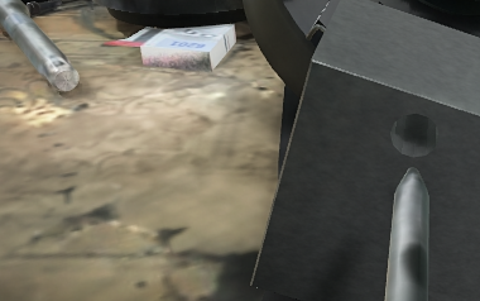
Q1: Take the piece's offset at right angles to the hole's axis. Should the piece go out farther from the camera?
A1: Yes
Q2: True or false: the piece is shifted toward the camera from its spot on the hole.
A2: True
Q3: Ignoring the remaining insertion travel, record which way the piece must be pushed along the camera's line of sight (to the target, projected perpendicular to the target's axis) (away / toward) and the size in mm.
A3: Away, 4.8 mm
